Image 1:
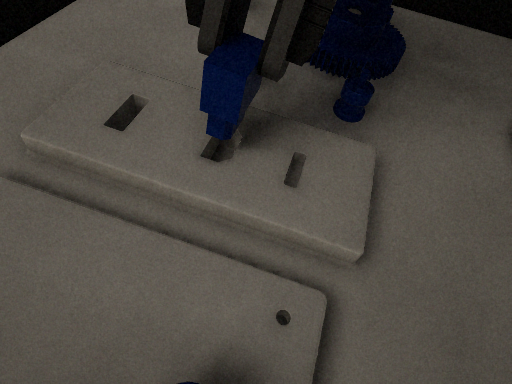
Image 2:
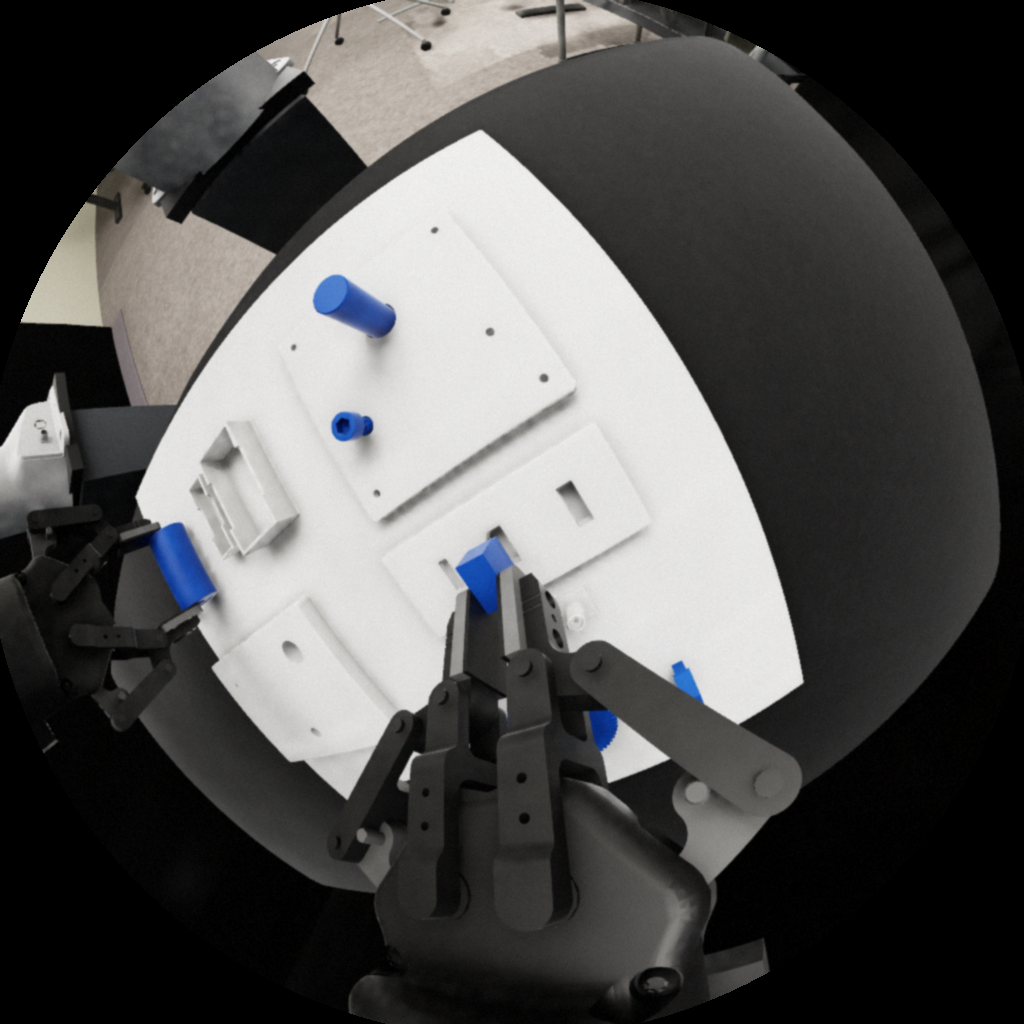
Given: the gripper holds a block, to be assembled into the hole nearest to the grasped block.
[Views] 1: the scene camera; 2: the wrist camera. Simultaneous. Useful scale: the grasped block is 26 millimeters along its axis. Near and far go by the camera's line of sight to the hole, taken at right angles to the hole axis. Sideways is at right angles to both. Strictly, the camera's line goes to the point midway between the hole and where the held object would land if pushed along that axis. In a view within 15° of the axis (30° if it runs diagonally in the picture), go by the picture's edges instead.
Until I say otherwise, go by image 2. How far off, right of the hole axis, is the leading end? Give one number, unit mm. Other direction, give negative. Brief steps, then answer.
Leading end at [498, 556], hole at [501, 548]
Gap along the axis ≈ 8.7 mm
Pushed straight in, it lands at [501, 550]
Its miss has a component of 0.7 px right
Scale that way ≈ 2.29 px/mm
Offset = 0.7 / 2.29 = 0.3 mm
Answer: 0.3
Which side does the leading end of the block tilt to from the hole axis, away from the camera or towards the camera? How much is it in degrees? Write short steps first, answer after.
If it were straight, the block would be seen about 21° from end-on
It's seen about 25° from end-on
Its back end leans 25 - 21 = 4° away from the camera, so its leading end points towards the camera
Answer: Towards, 4°
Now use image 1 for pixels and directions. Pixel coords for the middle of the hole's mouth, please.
[223, 142]
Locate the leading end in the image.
[226, 123]
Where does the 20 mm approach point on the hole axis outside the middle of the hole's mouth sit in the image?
[227, 96]
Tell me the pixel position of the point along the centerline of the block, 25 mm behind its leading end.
[239, 55]
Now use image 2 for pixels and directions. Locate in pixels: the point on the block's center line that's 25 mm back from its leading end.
[485, 584]
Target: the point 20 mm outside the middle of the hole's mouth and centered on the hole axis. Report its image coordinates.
[494, 564]
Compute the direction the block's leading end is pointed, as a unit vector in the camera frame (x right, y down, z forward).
[0.15, -0.27, 0.95]
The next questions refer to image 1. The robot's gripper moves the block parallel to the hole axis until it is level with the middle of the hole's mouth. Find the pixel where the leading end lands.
[225, 141]
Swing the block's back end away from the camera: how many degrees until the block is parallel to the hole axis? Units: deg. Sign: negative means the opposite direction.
-1
